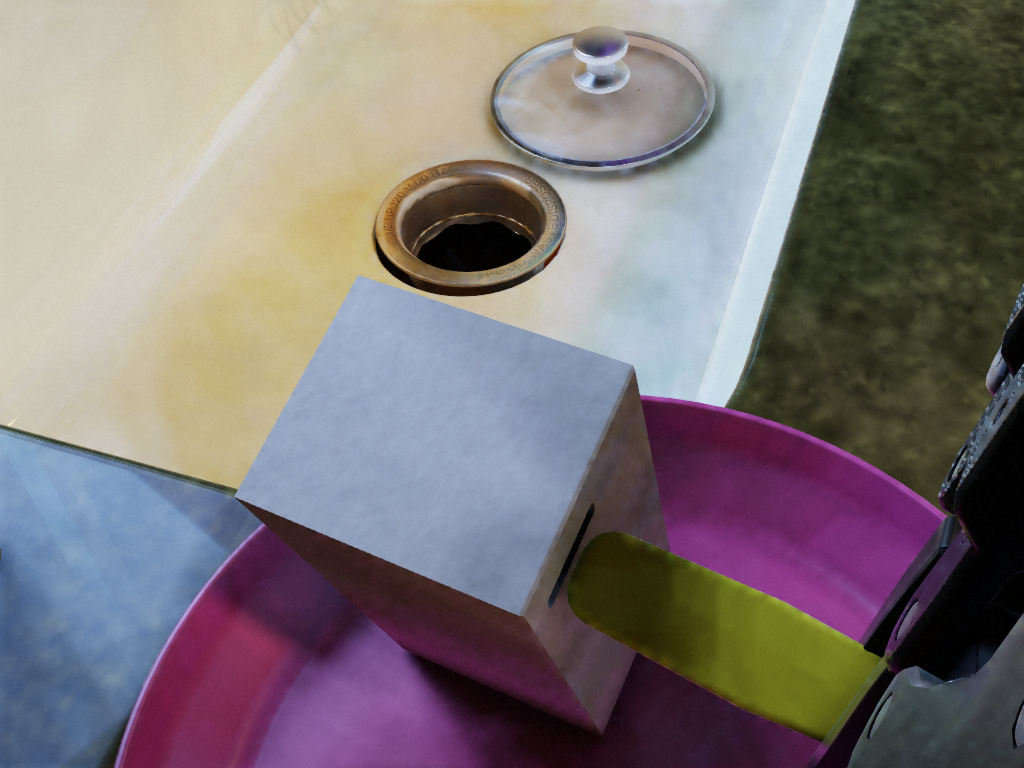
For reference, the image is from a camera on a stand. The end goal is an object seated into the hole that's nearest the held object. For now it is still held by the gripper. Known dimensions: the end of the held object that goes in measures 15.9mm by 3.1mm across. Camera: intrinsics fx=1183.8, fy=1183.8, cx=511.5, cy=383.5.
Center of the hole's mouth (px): (571, 555)
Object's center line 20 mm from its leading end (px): (701, 625)
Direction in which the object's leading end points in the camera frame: [-0.88, -0.40, 0.26]
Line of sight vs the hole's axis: 76°
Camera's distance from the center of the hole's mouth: 17.5 cm
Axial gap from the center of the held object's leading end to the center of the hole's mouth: 0.8 mm
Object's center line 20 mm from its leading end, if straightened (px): (705, 614)
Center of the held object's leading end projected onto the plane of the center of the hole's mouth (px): (571, 561)
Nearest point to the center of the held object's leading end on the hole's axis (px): (576, 556)
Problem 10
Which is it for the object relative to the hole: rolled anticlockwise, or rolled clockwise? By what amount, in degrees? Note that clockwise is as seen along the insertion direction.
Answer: 8° anticlockwise
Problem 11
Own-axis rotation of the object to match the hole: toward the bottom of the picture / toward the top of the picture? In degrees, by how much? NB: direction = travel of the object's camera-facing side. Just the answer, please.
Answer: 8° up
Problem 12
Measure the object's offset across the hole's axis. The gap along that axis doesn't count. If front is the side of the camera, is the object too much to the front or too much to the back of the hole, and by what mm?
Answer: Too much to the back, 1.5 mm.
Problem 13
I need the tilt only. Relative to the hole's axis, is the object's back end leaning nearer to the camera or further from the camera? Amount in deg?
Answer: 5° further
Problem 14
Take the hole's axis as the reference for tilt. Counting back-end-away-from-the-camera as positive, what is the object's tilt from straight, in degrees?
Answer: 5 degrees
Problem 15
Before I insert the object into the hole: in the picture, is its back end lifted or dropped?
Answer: Dropped
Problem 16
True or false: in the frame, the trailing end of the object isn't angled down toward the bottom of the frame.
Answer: False
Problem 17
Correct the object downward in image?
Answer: No
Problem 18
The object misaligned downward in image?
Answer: Yes
